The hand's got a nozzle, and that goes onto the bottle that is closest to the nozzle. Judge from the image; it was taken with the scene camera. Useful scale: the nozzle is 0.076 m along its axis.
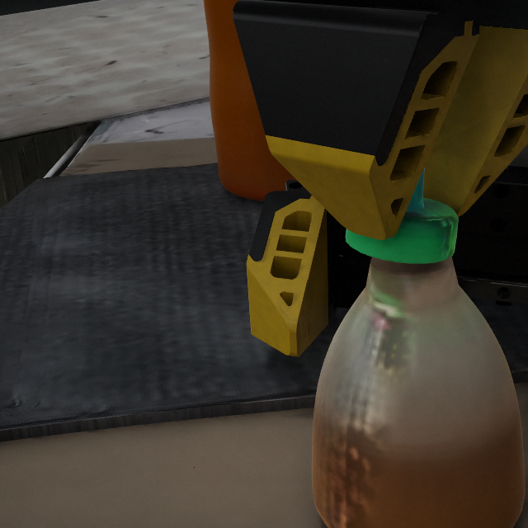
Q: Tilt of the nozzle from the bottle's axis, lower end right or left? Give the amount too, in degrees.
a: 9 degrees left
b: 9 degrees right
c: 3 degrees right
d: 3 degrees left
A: a
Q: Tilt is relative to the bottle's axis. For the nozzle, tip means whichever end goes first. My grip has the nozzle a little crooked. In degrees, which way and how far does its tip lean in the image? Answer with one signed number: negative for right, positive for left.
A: 9°
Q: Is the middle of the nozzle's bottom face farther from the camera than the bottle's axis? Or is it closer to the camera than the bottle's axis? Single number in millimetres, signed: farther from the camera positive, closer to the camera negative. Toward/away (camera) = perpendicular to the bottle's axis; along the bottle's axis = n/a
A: -1
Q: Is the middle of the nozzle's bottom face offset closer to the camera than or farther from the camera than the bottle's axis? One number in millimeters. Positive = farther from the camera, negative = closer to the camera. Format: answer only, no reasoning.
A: -1
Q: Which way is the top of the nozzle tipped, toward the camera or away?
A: away
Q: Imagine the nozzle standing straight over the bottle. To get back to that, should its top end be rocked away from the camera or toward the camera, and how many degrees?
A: Toward the camera, 5 degrees.
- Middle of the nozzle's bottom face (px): (399, 246)
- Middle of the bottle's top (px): (411, 260)
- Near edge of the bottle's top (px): (411, 277)
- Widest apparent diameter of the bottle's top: 83 px
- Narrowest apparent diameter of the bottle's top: 32 px
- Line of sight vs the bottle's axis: 67 degrees
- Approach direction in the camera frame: [0.08, 0.92, 0.39]
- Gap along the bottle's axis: 5 mm
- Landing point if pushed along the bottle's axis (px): (399, 262)
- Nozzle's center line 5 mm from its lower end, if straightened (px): (398, 231)
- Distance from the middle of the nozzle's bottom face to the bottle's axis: 4 mm
